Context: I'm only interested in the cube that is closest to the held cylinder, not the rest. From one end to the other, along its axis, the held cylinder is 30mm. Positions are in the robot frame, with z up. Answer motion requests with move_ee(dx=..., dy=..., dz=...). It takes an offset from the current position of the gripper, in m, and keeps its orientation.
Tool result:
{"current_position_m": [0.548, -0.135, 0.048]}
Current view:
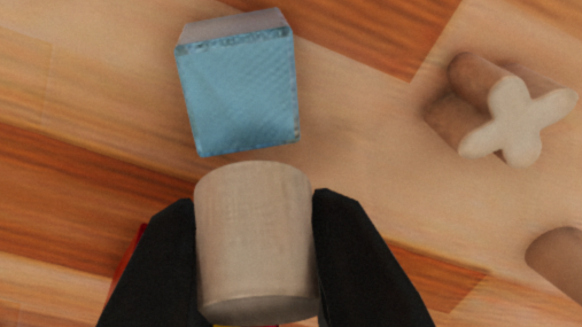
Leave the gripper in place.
move_ee(dx=0.000, dy=0.000, dz=0.000)
